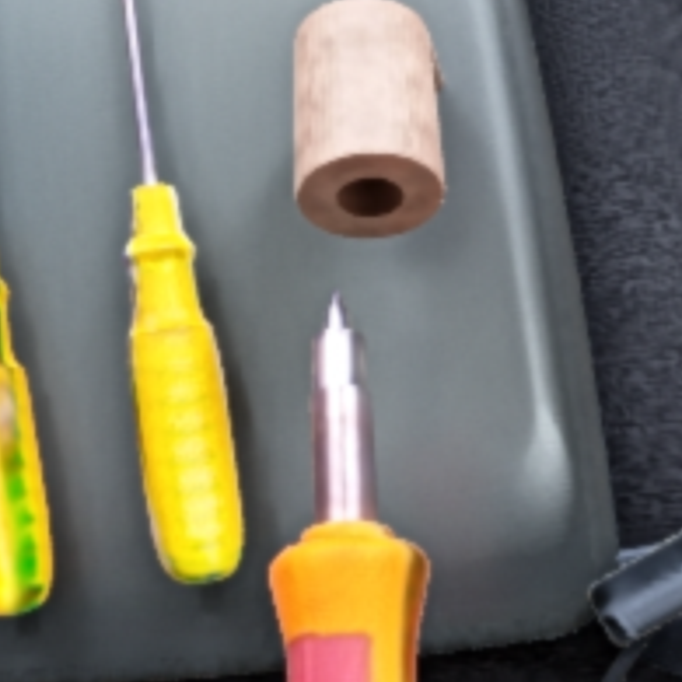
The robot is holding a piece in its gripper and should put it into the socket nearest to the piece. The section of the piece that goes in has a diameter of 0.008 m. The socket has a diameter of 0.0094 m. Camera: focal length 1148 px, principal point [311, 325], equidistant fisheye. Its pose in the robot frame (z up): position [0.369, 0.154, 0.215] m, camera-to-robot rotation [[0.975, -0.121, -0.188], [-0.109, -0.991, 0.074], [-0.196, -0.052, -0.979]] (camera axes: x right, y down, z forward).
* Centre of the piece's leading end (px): [335, 289]
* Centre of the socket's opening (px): [370, 197]
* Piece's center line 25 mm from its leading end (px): [344, 460]
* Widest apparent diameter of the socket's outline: 68 px
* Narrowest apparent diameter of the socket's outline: 40 px
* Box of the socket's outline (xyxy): [336, 177, 404, 217]
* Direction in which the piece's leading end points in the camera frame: [-0.03, -0.88, 0.48]
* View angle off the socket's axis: 54°
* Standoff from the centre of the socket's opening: 12.3 mm
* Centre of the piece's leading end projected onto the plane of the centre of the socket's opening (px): [333, 216]
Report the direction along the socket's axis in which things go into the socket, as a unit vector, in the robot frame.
[0.00, 0.90, -0.44]
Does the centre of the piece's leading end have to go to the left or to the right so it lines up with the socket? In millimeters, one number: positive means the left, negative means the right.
-5.3
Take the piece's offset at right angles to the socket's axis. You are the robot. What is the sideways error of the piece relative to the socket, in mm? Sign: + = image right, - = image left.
-5.3 mm
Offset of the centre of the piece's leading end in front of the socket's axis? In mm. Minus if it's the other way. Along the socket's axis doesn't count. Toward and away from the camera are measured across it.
-4.1
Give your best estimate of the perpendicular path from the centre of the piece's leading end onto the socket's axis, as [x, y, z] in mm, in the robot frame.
[5.9, 1.4, 2.8]
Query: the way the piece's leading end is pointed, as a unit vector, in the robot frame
[-0.02, 0.91, -0.41]
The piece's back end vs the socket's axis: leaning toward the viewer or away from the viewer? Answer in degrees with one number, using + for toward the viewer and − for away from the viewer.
-1
